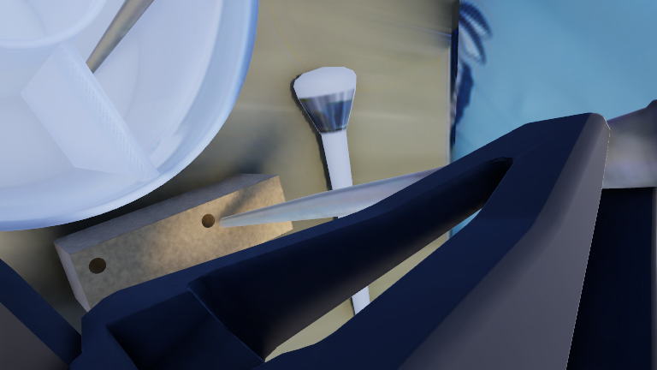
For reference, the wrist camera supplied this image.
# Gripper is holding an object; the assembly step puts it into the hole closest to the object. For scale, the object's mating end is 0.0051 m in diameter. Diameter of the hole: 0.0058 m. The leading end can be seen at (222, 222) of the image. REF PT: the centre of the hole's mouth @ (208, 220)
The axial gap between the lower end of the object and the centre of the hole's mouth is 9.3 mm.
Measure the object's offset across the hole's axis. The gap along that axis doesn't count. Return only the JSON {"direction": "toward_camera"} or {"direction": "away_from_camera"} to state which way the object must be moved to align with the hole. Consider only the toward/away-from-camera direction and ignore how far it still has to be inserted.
{"direction": "toward_camera"}
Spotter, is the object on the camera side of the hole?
No
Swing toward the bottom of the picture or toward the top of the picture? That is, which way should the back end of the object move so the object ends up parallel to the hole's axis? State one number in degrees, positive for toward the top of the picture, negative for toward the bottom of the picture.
-9
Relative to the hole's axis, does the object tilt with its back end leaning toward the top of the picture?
Yes
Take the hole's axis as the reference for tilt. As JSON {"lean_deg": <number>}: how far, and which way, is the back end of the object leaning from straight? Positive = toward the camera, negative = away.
{"lean_deg": 4}
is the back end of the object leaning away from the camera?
no
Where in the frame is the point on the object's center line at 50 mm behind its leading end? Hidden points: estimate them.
(286, 211)
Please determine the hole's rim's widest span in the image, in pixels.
14 px
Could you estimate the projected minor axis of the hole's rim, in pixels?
13 px
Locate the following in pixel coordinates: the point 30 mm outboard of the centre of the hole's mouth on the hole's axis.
(241, 228)
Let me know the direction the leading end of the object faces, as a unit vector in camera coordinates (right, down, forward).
[-0.58, 0.13, 0.80]
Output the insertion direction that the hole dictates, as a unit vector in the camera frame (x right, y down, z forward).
[-0.61, -0.03, 0.80]
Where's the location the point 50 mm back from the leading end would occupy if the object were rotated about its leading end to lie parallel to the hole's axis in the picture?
(290, 238)
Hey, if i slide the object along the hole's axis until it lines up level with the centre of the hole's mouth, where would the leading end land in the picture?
(213, 220)
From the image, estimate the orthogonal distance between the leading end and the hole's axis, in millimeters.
2.2 mm
